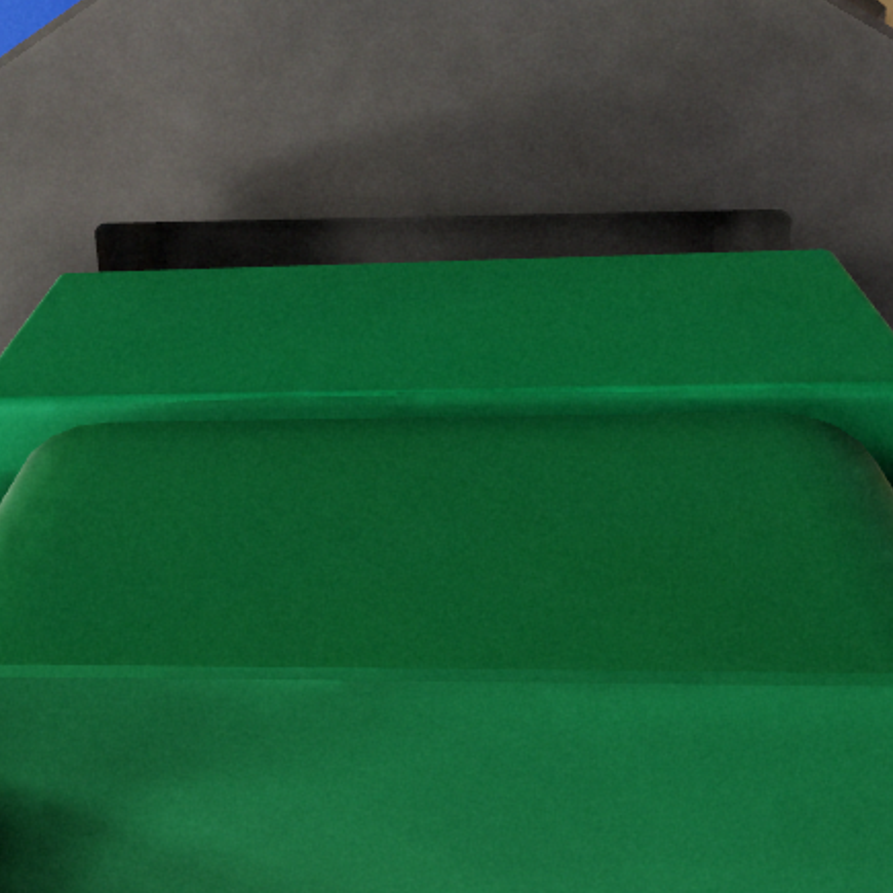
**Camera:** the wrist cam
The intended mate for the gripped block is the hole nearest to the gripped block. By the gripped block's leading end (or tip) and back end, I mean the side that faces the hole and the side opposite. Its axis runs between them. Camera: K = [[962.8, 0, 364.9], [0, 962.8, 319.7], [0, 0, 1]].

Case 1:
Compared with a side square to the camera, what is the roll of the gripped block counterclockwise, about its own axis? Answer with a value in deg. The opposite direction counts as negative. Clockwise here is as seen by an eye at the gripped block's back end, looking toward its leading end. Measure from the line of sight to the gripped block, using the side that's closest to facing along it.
3
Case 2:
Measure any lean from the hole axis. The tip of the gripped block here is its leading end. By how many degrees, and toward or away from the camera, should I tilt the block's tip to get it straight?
14 degrees, away from the camera.
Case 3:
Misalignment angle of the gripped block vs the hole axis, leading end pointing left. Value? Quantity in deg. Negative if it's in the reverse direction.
-1
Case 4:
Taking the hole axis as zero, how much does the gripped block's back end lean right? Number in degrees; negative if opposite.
-1
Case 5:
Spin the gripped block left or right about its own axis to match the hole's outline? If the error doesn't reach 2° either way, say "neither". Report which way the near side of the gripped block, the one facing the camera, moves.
neither
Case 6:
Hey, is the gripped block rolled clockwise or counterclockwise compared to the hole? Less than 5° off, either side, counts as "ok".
ok
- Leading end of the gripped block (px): x=436, y=416
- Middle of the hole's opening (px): x=436, y=384
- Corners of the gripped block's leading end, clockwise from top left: x=54, y=272, x=836, y=247, x=779, y=546, x=127, y=548
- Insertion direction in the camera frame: [0.06, -0.27, 0.96]
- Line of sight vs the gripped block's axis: 36°
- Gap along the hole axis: 9.6 mm
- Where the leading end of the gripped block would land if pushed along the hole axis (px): x=435, y=381
